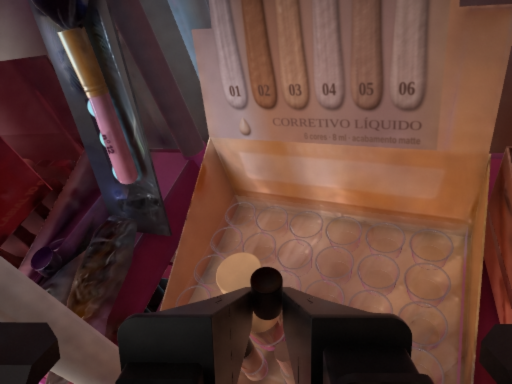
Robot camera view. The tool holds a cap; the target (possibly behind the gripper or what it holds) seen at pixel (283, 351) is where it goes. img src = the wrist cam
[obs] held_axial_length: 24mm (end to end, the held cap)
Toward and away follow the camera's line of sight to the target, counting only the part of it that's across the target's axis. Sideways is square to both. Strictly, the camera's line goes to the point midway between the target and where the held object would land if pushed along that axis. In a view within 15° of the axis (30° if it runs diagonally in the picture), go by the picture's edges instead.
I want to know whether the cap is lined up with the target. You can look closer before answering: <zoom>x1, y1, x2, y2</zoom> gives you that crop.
<zoom>210, 230, 360, 380</zoom>
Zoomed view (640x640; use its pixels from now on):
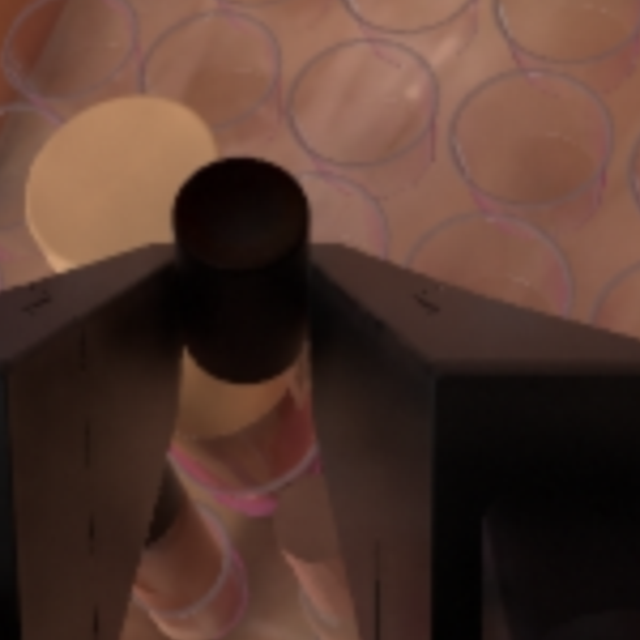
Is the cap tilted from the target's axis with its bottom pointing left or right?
left
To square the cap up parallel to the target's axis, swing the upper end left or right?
left
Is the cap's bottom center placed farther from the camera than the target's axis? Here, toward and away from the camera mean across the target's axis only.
yes
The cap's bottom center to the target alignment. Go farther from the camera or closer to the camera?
closer
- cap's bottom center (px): (245, 329)
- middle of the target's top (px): (315, 517)
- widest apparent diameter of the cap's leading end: 127 px
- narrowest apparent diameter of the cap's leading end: 113 px
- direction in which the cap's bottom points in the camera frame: [0.05, 0.75, 0.66]
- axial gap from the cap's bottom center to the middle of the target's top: 34.7 mm
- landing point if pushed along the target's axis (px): (306, 454)
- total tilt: 12 degrees
